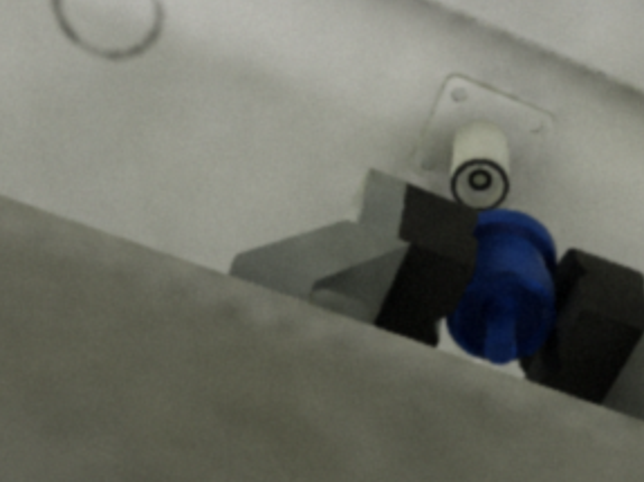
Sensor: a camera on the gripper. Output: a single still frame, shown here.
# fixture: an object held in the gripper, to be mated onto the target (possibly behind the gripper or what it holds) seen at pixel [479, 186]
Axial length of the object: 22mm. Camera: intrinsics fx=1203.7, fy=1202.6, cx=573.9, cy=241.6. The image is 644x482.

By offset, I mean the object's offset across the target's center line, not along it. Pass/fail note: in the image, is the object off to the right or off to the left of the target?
Off to the right
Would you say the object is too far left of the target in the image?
No
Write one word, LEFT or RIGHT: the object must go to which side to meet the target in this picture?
LEFT
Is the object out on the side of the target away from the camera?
Yes
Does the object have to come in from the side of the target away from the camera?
Yes
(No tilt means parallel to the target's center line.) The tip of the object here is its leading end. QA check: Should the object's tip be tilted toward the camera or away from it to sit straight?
The tip should be tilted 2° away from the camera.
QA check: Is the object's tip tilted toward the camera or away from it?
The tip is tilted 2° toward the camera.
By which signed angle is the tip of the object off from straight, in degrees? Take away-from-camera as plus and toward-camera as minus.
-2°
